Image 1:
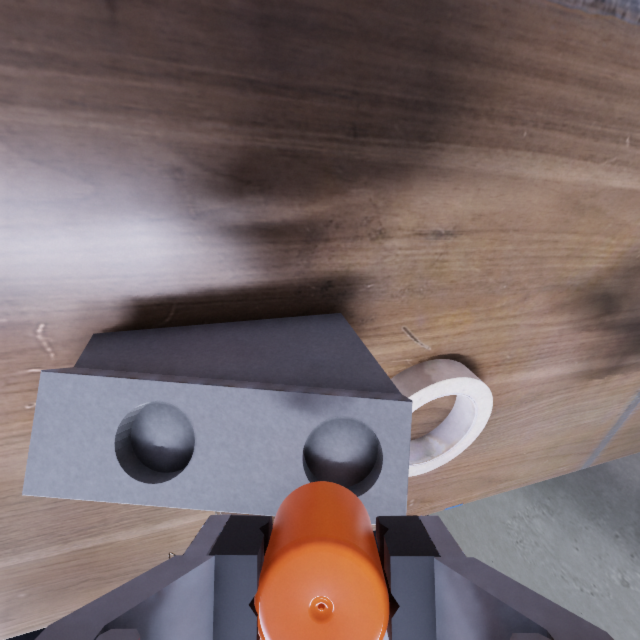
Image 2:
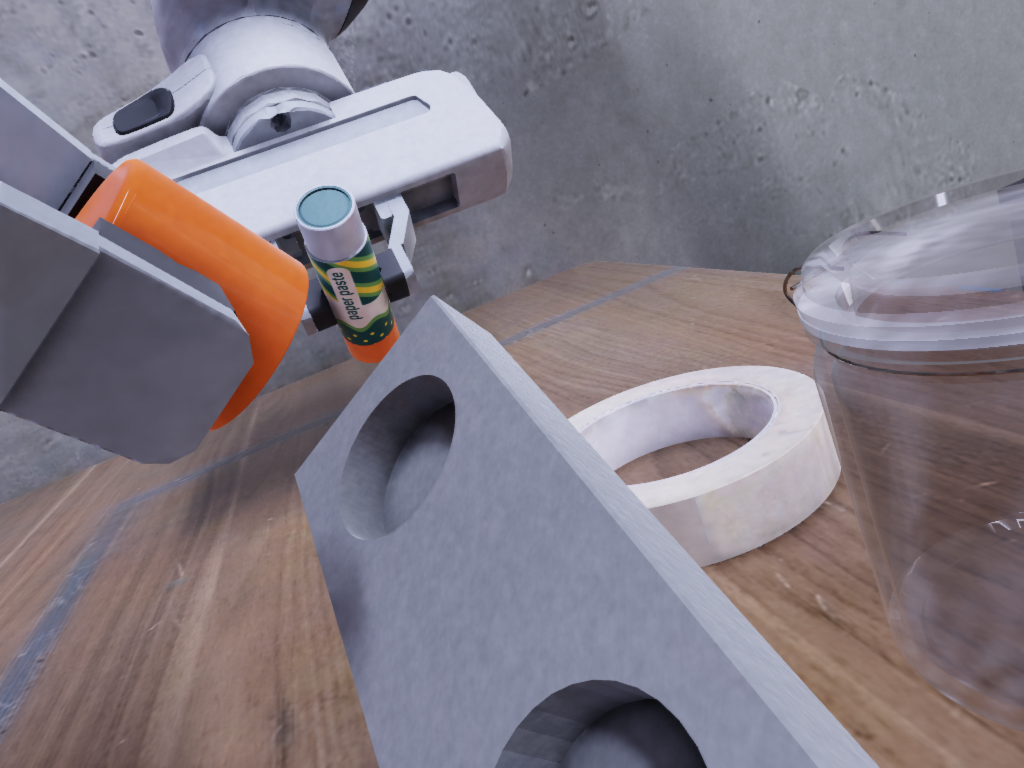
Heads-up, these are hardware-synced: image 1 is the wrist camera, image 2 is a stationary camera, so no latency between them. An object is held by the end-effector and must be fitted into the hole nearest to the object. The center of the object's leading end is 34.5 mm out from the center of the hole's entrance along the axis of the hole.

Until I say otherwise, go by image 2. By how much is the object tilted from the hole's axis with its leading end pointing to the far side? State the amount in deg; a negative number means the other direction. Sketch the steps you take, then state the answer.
Leading end at x=249, y=343
10 mm back along its center line: x=182, y=307
If it were straight, that would be at x=181, y=307
The difference has a component of 0.4 px to the near side
At about 1.87 px/mm, that's 0.4 / 1.87 = 0.2 mm
Its back end leans asin(0.2 / 10) = 1° that way, so its leading end points to the far side
Final answer: 1
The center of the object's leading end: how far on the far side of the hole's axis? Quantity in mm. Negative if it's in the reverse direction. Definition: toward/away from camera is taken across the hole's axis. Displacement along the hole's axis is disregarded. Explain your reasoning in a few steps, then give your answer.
Image 2: leading end at x=249, y=343, hole at x=394, y=454
Image 1: leading end at x=322, y=531, hole at x=342, y=457
Let g be the gap along the axis, d the offset away from image 2's camera, and s the offset downward in image 2
s ≈ -4.8 mm
In image 2 it looks 24.7 mm out along the axis: 0.86 g + 0.51 d + 0.01 s = 24.7
In image 1 it looks -9.5 mm across the axis (right is positive): 1.0 d - 0.05 s = -9.5
Solving: g = 34.6 mm, d = -9.7 mm
Final answer: -9.7
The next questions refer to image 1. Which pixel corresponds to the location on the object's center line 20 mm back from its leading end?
x=321, y=592
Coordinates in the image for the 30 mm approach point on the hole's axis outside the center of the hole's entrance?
x=350, y=495
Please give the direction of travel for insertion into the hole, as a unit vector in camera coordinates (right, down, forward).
[0.00, 0.08, 1.00]
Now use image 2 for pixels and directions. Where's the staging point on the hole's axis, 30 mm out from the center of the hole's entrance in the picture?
x=240, y=377
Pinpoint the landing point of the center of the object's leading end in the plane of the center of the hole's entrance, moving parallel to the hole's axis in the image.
x=434, y=442
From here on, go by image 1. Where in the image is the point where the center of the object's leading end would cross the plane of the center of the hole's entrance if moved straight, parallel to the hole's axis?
x=321, y=477
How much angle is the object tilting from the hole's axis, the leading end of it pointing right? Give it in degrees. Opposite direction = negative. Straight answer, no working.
1
